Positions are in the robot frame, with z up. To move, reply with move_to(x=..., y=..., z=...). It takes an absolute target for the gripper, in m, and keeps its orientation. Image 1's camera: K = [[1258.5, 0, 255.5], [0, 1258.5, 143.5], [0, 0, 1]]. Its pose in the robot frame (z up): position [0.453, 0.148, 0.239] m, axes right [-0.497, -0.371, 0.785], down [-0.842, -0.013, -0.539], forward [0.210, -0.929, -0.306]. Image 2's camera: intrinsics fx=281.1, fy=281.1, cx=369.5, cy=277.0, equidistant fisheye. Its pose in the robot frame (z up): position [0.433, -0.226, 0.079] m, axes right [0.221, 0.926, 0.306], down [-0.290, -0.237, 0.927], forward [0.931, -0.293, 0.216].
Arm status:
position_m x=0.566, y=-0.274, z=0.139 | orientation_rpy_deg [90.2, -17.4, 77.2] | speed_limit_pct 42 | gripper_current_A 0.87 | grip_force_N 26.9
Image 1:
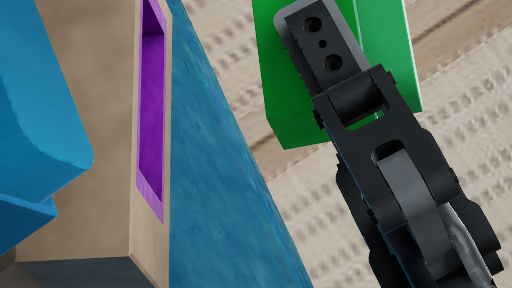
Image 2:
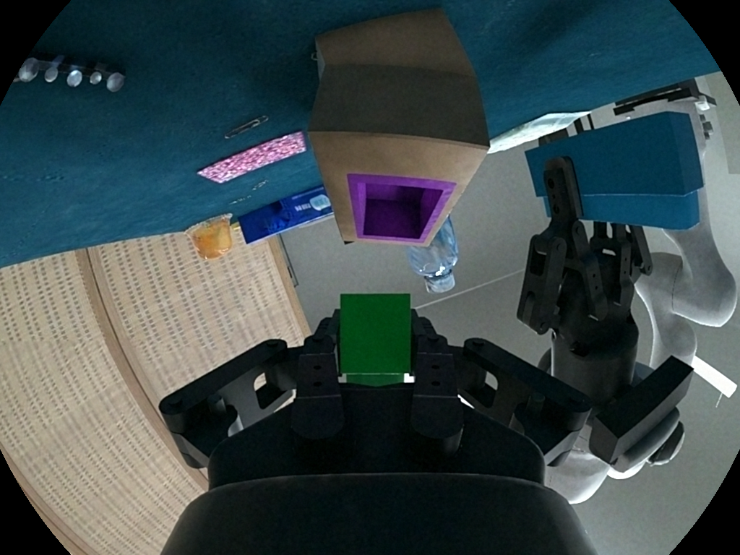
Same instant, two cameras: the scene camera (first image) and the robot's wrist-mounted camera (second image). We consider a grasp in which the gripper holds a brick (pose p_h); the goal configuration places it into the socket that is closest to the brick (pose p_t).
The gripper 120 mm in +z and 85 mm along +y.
move_to(x=0.566, y=-0.189, z=0.259)
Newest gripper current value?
0.87 A
